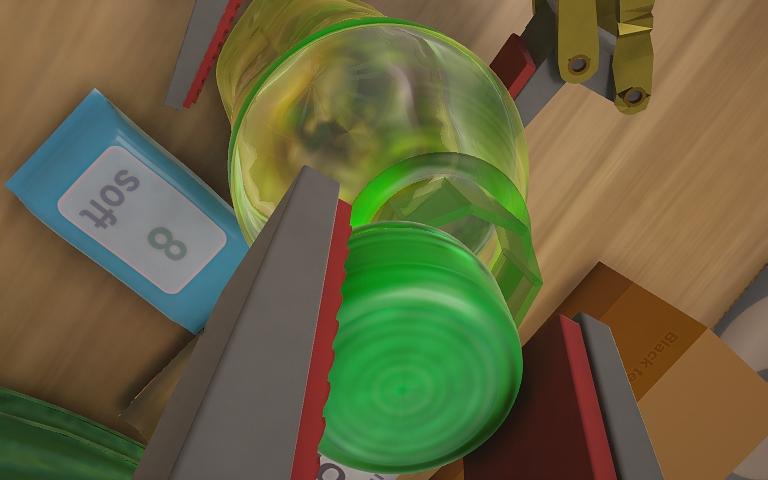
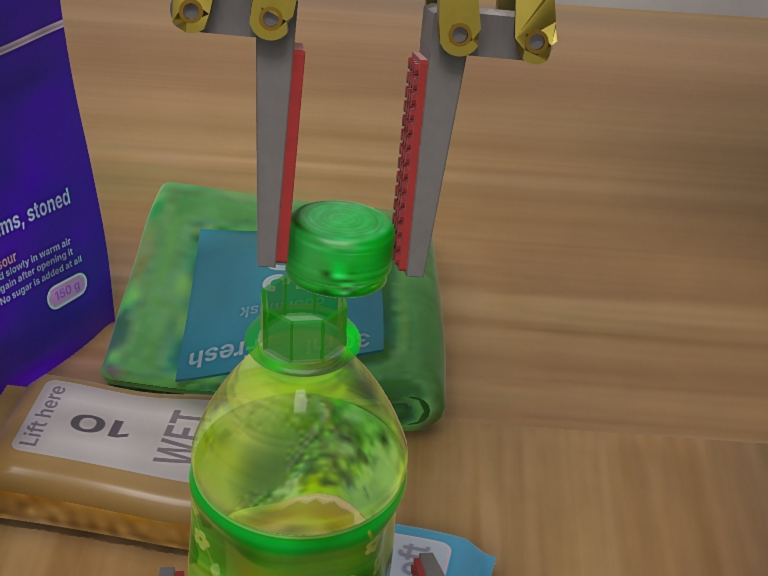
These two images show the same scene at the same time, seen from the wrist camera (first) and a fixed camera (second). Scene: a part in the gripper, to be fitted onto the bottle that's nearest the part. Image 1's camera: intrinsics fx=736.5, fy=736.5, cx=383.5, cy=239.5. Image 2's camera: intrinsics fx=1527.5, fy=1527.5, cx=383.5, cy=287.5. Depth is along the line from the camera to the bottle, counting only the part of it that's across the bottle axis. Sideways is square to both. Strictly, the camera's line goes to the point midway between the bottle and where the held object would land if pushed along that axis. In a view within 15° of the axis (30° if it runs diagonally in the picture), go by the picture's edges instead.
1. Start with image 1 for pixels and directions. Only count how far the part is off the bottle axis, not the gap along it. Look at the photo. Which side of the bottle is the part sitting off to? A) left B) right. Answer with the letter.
A
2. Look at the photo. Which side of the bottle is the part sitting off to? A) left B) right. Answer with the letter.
A
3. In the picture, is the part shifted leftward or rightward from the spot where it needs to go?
It's shifted leftward.
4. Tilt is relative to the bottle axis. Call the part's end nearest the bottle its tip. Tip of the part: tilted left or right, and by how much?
Right by 9°
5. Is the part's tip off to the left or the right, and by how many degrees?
The right, 9°
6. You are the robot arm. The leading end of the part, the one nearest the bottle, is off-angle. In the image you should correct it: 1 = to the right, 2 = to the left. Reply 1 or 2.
2
